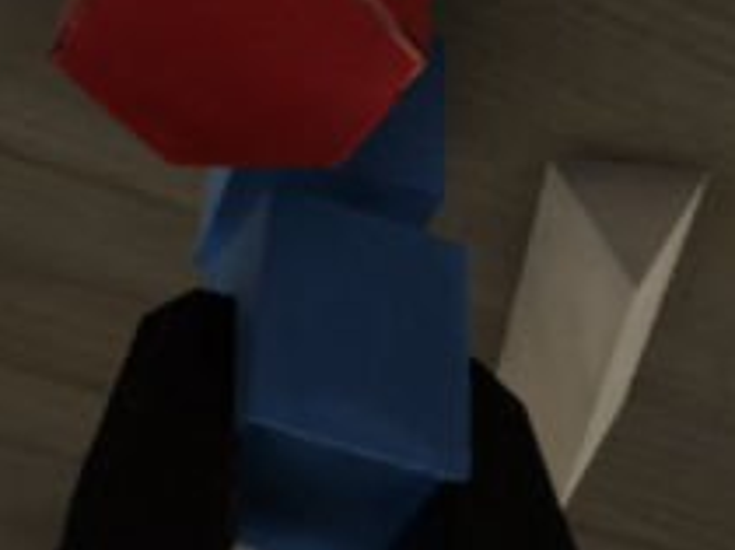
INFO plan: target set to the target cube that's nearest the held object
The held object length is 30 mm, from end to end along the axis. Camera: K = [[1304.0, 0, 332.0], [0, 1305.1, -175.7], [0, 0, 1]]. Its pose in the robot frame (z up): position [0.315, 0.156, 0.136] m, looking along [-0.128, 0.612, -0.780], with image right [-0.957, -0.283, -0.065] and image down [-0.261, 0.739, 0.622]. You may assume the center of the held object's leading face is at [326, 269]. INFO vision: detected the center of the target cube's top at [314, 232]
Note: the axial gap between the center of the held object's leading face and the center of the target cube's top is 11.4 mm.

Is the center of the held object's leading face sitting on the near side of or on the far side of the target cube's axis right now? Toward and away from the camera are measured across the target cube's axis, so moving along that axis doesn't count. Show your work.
Leading end at [326, 269], target cube at [314, 232]
Gap along the axis ≈ 11.4 mm
Pushed straight on, it lands at [332, 195]
Its miss has a component of 38.5 px to the near side
Scale that way ≈ 4.29 px/mm
Offset = 38.5 / 4.29 = 9.0 mm
Final answer: Near side

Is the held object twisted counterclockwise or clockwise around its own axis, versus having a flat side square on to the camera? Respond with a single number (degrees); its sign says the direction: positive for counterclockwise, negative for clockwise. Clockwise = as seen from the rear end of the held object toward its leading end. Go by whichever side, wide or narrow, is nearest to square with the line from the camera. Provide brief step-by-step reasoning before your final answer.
Across its leading end, its midline runs from [230, 238] to [420, 299]
Square to the camera, that would run from [223, 259] to [430, 278]
So it's rolled about 22° clockwise
Final answer: -22

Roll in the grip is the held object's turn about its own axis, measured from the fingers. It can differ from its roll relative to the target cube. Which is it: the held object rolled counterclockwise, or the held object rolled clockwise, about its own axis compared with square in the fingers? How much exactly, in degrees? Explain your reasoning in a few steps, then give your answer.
Across its leading end, its midline runs from [230, 238] to [420, 299]
Square in the fingers, that would run from [226, 245] to [425, 292]
So it's rolled about 8° clockwise
Final answer: 8° clockwise

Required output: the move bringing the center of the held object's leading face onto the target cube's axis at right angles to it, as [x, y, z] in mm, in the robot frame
[-0.1, 9.2, 0.0]

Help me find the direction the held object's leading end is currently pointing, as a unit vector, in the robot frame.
[-0.01, 0.00, -1.00]

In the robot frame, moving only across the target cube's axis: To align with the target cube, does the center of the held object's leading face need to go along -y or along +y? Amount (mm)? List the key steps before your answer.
Move right ≈ -2.1 mm, along [-0.97, -0.23, 0.00]
Move to the far side ≈ 9.0 mm, along [-0.23, 0.97, 0.00]
y: -2.1 × -0.23 + 9.0 × 0.97 = 9.2 mm
Final answer: 9.2 mm +y

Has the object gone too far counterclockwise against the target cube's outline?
No

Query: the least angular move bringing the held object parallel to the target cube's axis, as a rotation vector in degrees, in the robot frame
[0, 0, 0]
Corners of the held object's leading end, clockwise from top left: [273, 178], [471, 245], [373, 348], [191, 292]
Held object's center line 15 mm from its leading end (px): [317, 379]
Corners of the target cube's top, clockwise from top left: [240, 145], [448, 195], [380, 309], [191, 266]
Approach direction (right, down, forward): [0.07, -0.62, 0.78]
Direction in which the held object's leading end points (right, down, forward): [0.07, -0.62, 0.78]
